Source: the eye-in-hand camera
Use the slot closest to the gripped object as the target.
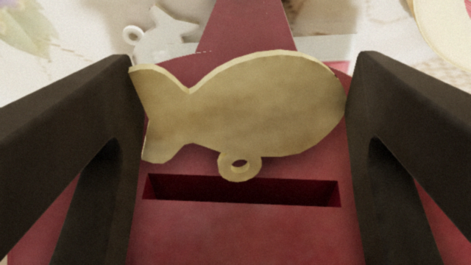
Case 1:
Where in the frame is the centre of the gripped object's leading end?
(239, 178)
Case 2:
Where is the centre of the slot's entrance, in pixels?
(241, 189)
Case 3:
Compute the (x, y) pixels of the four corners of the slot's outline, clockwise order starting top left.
(147, 173), (337, 180), (341, 207), (141, 199)
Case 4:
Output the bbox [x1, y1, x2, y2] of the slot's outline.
[141, 173, 341, 207]
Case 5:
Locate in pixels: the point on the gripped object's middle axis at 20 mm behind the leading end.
(241, 103)
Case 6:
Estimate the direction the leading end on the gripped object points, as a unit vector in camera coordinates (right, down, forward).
[-0.01, 0.78, 0.62]
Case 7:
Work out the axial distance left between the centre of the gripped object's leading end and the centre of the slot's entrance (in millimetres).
5.4
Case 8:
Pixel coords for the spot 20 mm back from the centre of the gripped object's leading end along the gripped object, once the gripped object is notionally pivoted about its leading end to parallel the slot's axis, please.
(240, 121)
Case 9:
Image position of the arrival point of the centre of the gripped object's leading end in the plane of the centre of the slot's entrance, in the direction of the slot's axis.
(238, 190)
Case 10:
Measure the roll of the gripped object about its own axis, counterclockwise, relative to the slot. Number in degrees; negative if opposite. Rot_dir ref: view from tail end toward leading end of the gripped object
11
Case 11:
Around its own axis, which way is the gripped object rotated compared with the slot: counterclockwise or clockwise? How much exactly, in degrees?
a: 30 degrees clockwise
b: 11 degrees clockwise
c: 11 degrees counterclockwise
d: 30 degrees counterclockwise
c
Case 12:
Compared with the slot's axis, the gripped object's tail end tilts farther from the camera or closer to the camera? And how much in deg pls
14 degrees farther
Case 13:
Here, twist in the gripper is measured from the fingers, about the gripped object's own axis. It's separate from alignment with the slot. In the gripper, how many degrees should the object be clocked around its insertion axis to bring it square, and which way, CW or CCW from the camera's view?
10° CW
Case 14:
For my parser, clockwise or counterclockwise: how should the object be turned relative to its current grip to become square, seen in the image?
clockwise
